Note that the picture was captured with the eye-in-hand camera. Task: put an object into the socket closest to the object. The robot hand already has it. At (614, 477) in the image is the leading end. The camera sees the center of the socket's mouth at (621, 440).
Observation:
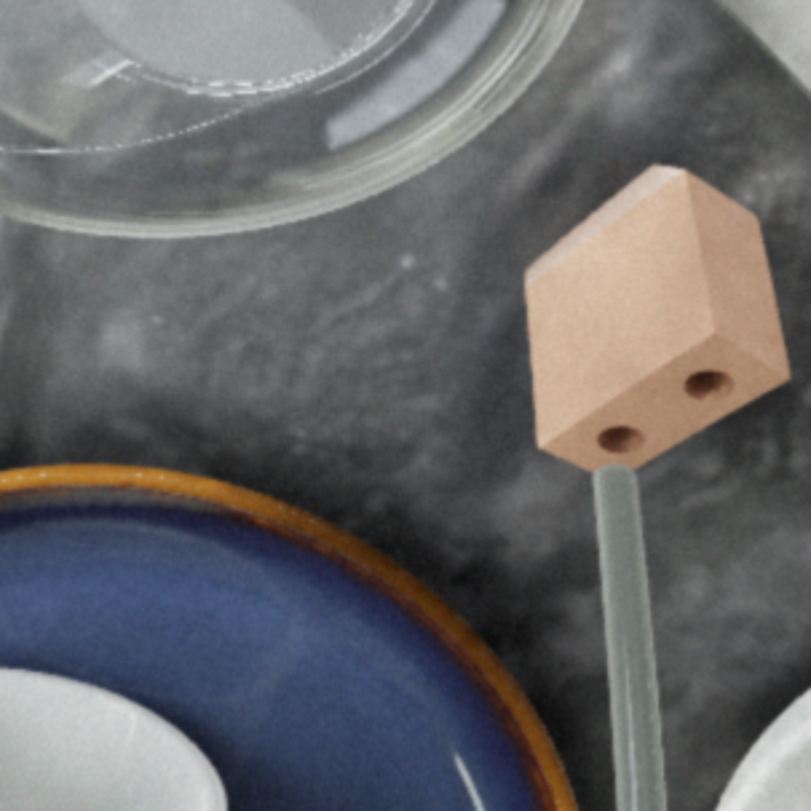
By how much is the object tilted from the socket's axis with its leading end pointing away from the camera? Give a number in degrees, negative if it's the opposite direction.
5
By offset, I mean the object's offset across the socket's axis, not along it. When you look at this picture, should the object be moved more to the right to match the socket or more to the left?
right
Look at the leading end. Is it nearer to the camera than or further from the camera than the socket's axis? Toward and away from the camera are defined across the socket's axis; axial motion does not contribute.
Further
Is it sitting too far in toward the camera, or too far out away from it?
Too far out away from it
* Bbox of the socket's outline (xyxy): [597, 426, 645, 453]
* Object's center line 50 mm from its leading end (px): (637, 744)
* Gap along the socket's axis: 3.2 mm
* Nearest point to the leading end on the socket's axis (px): (623, 455)
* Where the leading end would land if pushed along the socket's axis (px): (613, 462)
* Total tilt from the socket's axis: 5°
